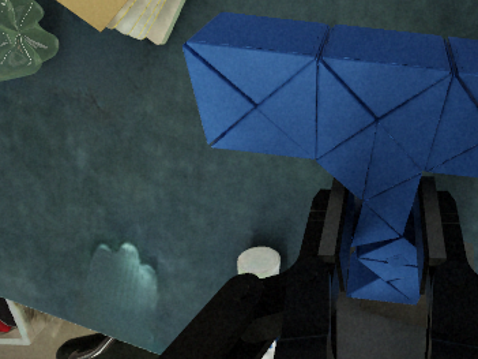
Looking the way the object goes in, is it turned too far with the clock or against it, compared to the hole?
Against it
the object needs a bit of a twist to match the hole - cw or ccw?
cw
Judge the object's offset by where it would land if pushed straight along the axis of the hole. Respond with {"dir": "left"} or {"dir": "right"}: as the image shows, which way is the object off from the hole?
{"dir": "left"}
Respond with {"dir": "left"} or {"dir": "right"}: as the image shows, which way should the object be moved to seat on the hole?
{"dir": "right"}
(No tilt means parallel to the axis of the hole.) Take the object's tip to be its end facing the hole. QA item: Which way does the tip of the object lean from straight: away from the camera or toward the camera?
The tip leans 6° away from the camera.
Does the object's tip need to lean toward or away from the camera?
It needs to lean toward the camera.
